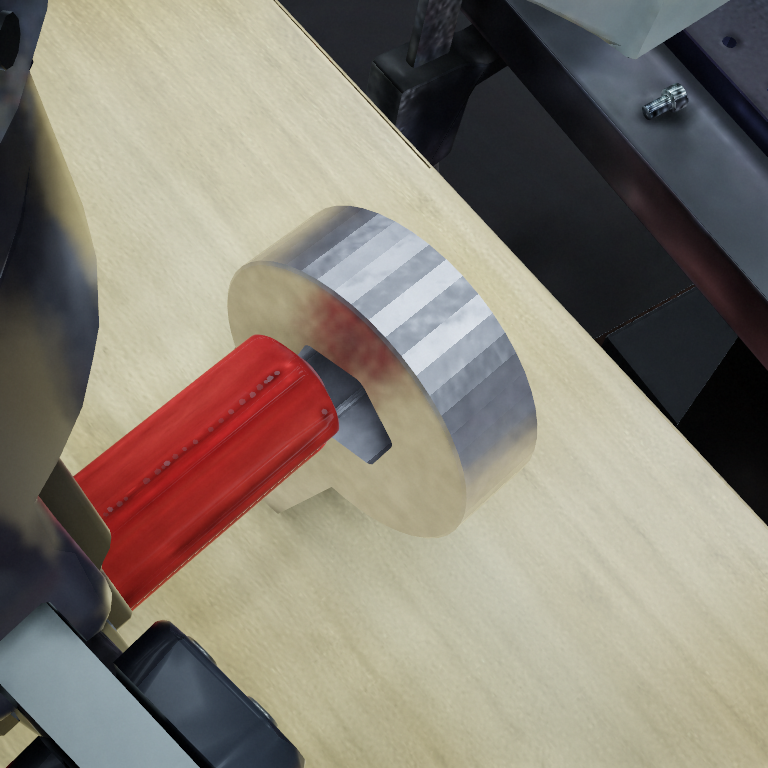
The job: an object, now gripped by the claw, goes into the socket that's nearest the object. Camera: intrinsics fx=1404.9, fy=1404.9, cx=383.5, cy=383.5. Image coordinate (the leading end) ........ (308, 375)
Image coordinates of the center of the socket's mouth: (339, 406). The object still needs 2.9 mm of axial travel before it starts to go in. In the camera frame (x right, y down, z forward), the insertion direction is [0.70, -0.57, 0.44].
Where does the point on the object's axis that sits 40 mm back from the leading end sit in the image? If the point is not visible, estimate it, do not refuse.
(157, 499)

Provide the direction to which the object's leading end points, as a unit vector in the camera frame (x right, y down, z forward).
[0.70, -0.59, 0.41]

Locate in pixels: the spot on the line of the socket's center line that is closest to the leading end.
(328, 414)

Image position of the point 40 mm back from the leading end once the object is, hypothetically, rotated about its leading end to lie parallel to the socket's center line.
(156, 494)

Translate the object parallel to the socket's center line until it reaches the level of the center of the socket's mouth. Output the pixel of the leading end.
(318, 367)

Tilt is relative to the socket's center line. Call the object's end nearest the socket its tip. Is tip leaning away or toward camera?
toward

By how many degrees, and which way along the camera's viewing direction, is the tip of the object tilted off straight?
2° toward the camera

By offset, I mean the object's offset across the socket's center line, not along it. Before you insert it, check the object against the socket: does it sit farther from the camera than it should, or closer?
Closer

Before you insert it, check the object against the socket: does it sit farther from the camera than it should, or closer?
Closer

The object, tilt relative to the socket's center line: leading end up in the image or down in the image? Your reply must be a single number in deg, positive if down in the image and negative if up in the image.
-1
